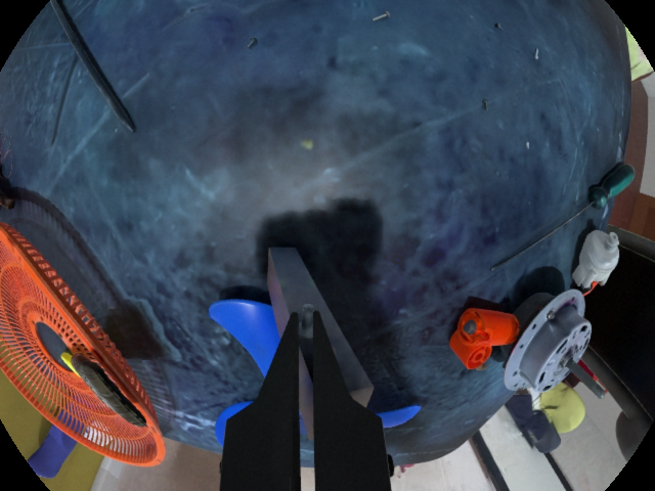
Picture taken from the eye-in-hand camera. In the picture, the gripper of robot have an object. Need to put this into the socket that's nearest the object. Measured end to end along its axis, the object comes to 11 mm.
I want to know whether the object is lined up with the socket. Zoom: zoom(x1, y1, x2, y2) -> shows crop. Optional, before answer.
zoom(250, 280, 360, 390)
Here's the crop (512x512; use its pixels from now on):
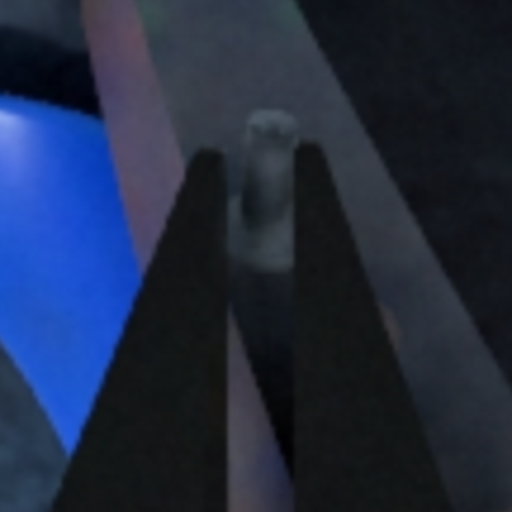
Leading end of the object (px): x=258, y=251
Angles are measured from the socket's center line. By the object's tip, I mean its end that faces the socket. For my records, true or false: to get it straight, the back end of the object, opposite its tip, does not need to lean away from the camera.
False
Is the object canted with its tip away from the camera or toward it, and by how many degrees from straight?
Tip away from the camera, 6°
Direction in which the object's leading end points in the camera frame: [-0.14, 0.90, 0.42]
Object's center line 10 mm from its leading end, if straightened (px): x=273, y=122
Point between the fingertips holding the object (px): x=260, y=130
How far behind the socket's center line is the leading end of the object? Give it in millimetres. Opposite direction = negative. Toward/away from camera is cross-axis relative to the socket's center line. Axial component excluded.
3.8
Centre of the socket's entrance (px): x=347, y=329
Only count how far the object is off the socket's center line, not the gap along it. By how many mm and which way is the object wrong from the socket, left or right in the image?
6.2 mm left
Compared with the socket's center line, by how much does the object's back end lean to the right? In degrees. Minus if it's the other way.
1
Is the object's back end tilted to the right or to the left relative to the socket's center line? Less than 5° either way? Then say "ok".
ok
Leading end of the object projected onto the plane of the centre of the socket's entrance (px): x=255, y=276
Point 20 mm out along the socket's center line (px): x=394, y=56
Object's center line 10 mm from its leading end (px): x=273, y=132
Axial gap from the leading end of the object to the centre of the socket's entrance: 2.2 mm
